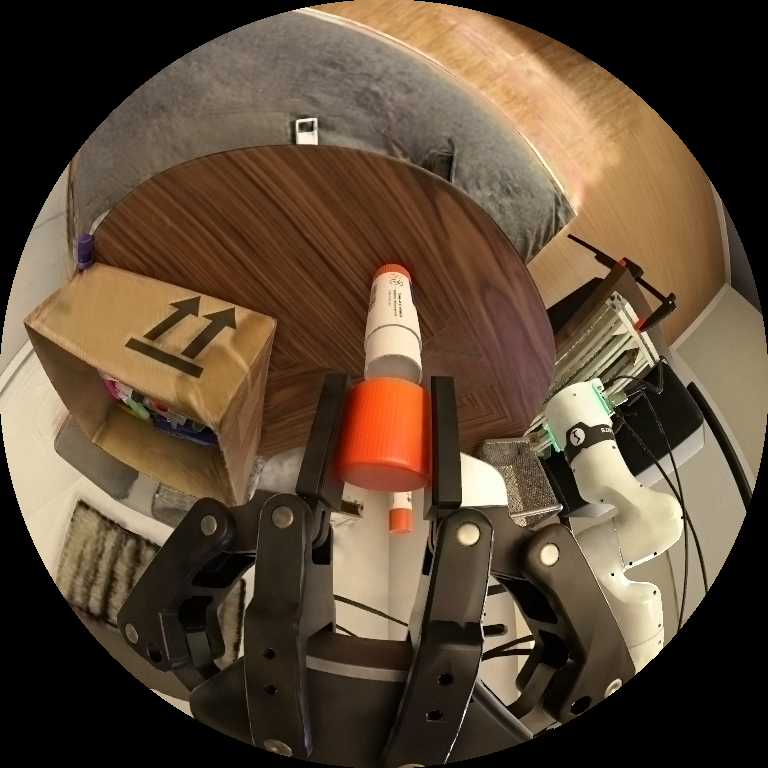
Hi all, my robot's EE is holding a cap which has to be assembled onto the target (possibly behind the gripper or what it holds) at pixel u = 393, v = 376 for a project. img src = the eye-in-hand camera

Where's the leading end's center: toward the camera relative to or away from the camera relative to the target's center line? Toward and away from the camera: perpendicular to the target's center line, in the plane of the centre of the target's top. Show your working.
Leading end at [390, 404], target at [393, 376]
Gap along the axis ≈ 22.8 mm
Pushed straight on, it lands at [390, 358]
Its miss has a component of 18.0 px toward the camera
Scale that way ≈ 1.9 px/mm
Offset = 18.0 / 1.9 = 9.5 mm
=> toward

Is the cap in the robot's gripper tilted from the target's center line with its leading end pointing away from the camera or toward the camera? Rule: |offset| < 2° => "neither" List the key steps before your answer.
Leading end at [390, 404]
20 mm back along its center line: [383, 462]
If it were straight, that would be at [390, 459]
The difference has a component of 3.6 px away from the camera
At about 1.69 px/mm, that's 3.6 / 1.69 = 2.1 mm
Its back end leans asin(2.1 / 20) = 6° that way, so its leading end points toward the camera
=> toward

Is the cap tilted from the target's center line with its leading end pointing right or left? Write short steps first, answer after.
Leading end at [390, 404]
20 mm back along its center line: [383, 462]
If it were straight, that would be at [390, 459]
The difference has a component of 6.6 px left
At about 3.61 px/mm, that's 6.6 / 3.61 = 1.8 mm
Its back end leans asin(1.8 / 20) = 5° that way, so its leading end points right
=> right
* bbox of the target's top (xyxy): [364, 353, 422, 396]
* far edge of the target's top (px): [393, 396]
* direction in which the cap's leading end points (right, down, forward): [0.11, -0.78, 0.62]
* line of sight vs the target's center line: 43°
